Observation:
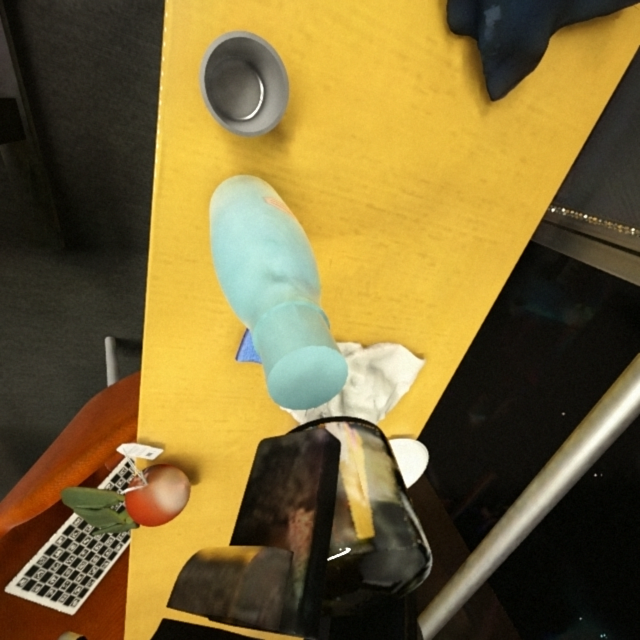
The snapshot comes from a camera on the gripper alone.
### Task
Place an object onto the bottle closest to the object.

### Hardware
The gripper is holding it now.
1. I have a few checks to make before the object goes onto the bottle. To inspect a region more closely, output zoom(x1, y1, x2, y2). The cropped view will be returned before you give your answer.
zoom(120, 270, 490, 640)
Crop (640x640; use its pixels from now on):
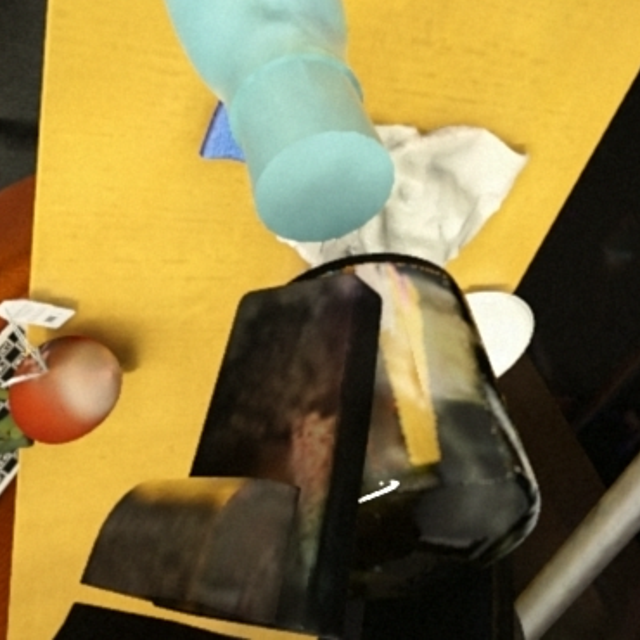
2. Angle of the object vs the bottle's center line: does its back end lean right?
no
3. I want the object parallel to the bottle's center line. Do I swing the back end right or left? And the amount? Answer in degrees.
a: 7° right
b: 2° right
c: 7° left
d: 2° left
a
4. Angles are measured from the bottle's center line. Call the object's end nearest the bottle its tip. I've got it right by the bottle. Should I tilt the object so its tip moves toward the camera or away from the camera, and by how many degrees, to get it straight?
Tip away from the camera, 2°
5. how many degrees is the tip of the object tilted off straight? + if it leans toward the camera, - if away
+2°
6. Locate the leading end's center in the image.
(361, 321)
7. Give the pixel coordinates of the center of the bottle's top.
(327, 191)
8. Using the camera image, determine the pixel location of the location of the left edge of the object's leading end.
(260, 348)
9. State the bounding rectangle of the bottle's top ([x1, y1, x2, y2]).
[253, 131, 395, 244]
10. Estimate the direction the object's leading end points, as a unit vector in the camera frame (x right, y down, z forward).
[-0.15, -0.58, 0.80]
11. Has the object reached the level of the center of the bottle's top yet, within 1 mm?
no
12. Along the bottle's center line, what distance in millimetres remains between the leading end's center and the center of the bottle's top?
34 mm
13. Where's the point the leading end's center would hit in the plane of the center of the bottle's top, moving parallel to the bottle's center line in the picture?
(316, 193)
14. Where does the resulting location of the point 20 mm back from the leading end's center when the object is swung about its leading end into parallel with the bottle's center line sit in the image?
(400, 433)
